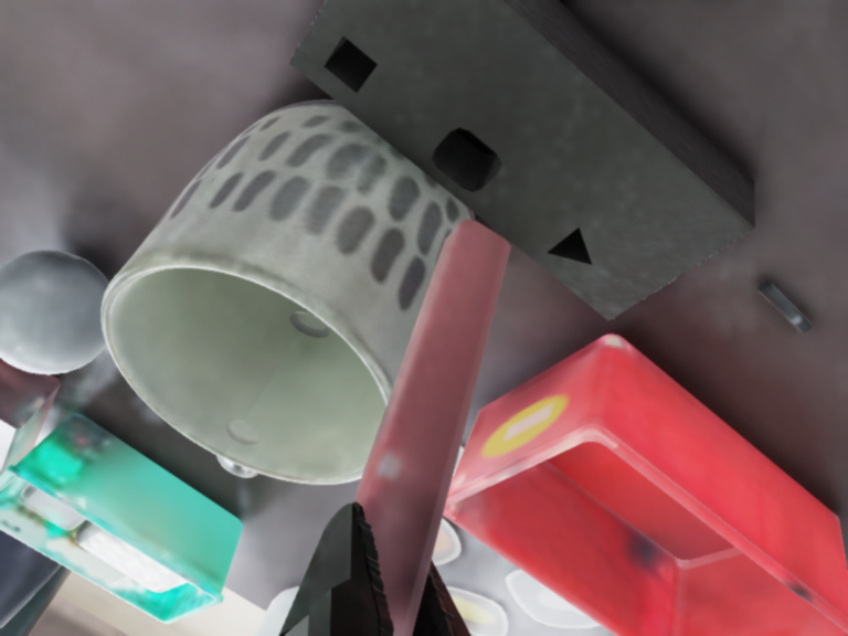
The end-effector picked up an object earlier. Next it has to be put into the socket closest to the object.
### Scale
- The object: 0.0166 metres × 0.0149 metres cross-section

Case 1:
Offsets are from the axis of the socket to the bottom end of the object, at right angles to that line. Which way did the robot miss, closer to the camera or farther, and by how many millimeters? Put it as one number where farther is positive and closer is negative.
+6 mm
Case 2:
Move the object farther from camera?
No
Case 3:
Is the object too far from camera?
Yes
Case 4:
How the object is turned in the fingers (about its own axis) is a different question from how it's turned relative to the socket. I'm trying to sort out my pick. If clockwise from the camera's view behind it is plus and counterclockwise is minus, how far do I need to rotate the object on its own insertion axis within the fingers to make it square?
13°
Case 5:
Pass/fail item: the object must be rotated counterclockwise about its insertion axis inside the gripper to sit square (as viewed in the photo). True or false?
False
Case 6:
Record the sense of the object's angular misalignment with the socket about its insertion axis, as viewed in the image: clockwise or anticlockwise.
anticlockwise
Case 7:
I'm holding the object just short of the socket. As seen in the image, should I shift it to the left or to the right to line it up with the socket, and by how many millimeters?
To the left, 13 mm
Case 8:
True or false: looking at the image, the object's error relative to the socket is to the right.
True
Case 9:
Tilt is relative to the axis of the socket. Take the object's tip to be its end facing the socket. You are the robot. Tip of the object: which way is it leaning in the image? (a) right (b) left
b
